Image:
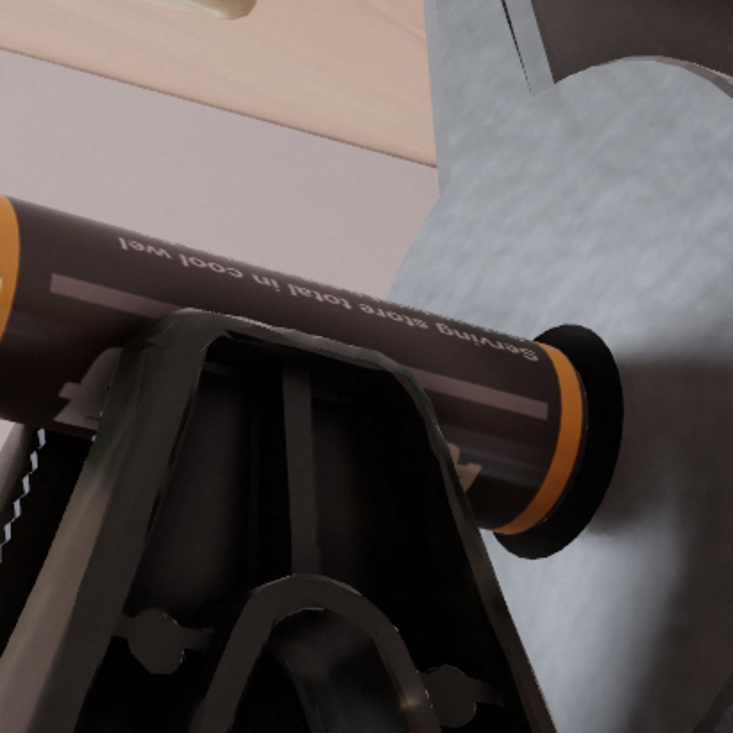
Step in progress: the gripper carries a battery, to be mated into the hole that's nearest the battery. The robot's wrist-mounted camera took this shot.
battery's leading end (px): [537, 442]
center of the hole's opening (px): [548, 440]
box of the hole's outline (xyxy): [479, 324, 622, 559]
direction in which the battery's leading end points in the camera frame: [0.81, 0.24, 0.54]
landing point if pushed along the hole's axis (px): [581, 453]
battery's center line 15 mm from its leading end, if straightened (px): [294, 382]

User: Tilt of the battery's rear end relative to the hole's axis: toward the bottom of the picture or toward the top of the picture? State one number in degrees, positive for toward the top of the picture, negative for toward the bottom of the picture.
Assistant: 0

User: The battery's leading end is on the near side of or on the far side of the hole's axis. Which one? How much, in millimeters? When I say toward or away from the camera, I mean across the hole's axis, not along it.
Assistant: 3.2 mm to the near side

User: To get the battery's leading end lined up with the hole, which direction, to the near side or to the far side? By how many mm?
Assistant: 3.2 mm to the far side

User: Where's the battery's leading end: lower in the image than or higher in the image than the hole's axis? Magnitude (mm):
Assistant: 0.2 mm lower

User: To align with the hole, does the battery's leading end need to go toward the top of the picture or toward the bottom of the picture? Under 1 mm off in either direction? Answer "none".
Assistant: none
